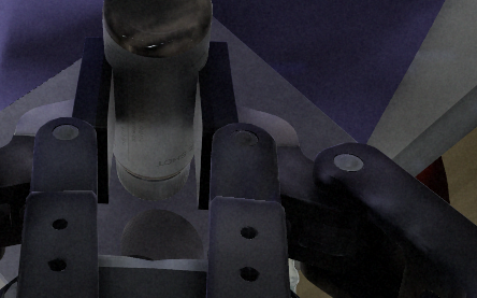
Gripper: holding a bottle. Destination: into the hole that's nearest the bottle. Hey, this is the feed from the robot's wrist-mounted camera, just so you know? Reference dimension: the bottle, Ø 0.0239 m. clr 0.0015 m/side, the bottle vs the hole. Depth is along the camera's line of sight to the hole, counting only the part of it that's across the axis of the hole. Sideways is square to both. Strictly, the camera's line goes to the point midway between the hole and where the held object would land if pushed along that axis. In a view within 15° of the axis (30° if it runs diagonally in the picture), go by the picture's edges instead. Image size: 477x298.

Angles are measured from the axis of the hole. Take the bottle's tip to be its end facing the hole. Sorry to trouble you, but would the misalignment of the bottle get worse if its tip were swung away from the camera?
Yes
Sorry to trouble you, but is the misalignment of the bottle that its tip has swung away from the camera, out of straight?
Yes
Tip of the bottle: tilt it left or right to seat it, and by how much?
Left by 10°
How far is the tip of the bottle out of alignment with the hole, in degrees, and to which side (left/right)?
10 degrees, right
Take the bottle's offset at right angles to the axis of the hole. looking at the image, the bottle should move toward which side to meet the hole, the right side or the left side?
the right side
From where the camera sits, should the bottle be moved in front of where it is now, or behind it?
in front
